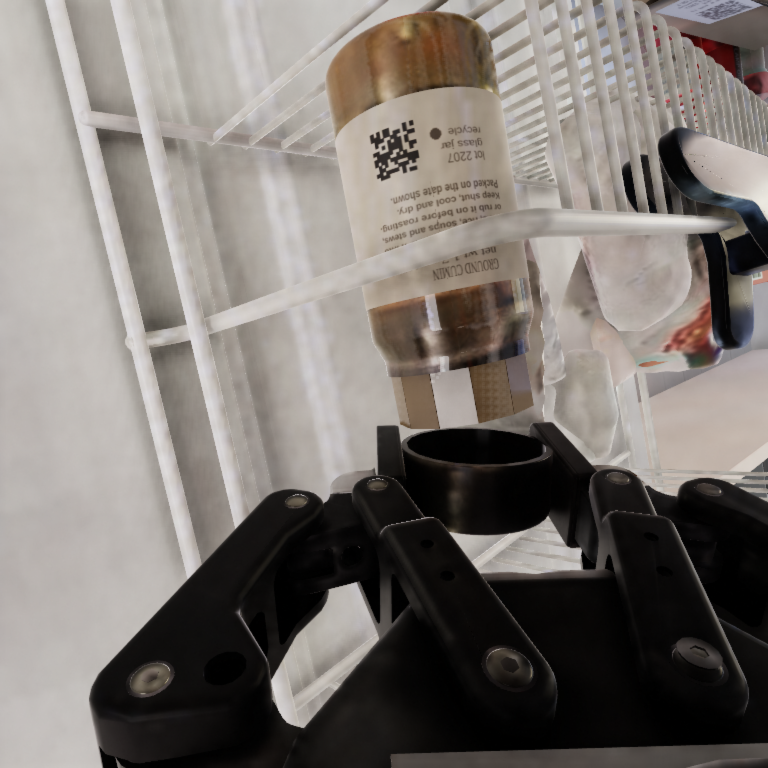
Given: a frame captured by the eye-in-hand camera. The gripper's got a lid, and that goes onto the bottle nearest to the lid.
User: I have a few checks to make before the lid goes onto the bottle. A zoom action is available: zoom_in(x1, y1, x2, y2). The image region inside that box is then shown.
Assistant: zoom_in(360, 290, 620, 550)
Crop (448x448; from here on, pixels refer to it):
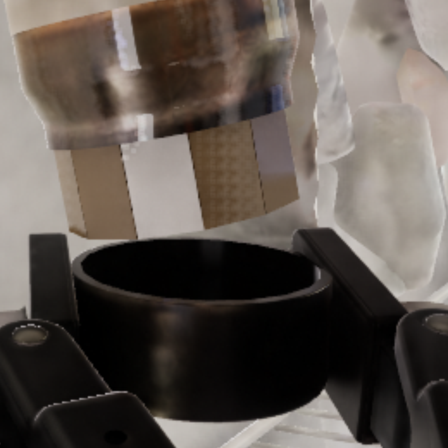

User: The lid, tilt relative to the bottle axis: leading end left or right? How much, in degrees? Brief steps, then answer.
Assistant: Leading end at (198, 265)
10 mm back along its center line: (197, 321)
If it were straight, that would be at (208, 321)
The difference has a component of 11.2 px left
At about 5.86 px/mm, that's 11.2 / 5.86 = 1.9 mm
Its rear end leans asin(1.9 / 10) = 11° that way, so its leading end points right
Answer: right, 11 degrees

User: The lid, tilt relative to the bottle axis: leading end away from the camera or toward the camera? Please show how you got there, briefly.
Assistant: Leading end at (198, 265)
10 mm back along its center line: (197, 321)
If it were straight, that would be at (208, 321)
The difference has a component of 0.5 px away from the camera
At about 1.71 px/mm, that's 0.5 / 1.71 = 0.3 mm
Its rear end leans asin(0.3 / 10) = 2° that way, so its leading end points toward the camera
Answer: toward
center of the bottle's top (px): (184, 210)
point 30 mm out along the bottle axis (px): (215, 381)
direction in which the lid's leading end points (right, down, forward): [-0.01, -0.99, -0.15]
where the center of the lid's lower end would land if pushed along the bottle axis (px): (187, 207)
